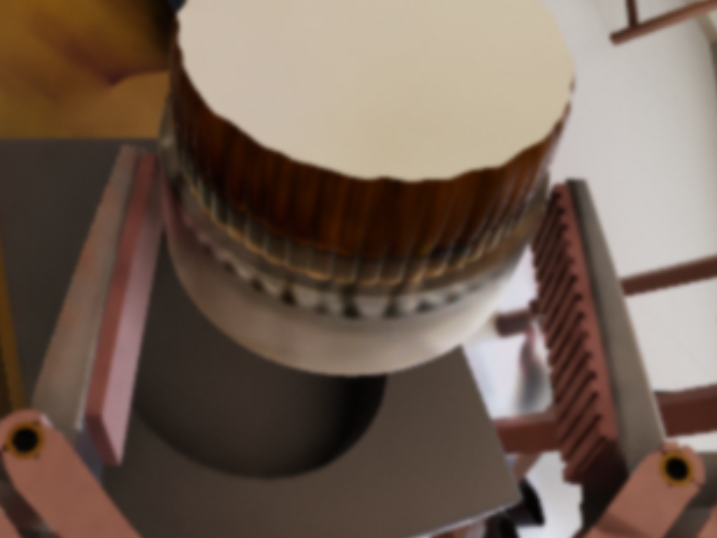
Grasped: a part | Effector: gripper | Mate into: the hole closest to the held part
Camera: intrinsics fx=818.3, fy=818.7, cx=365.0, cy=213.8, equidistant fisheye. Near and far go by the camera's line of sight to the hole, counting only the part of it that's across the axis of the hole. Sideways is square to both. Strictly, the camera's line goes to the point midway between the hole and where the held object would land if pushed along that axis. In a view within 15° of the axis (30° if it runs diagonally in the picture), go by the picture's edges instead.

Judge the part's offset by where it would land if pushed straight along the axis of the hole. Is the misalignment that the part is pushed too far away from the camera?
Yes
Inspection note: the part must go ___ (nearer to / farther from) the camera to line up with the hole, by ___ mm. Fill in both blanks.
Nearer to, 7 mm
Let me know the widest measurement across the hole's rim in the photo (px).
309
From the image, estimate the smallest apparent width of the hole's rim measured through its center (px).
257
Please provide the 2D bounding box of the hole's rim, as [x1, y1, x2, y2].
[98, 198, 386, 478]
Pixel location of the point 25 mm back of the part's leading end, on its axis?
(356, 146)
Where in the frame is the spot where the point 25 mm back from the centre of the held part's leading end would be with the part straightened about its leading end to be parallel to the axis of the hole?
(396, 156)
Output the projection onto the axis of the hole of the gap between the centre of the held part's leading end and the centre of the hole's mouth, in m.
0.050
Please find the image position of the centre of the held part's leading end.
(343, 218)
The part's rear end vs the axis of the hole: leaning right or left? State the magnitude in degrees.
18° left
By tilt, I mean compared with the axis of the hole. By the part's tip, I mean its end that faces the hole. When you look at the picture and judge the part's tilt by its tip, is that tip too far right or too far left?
The tip is too far right.
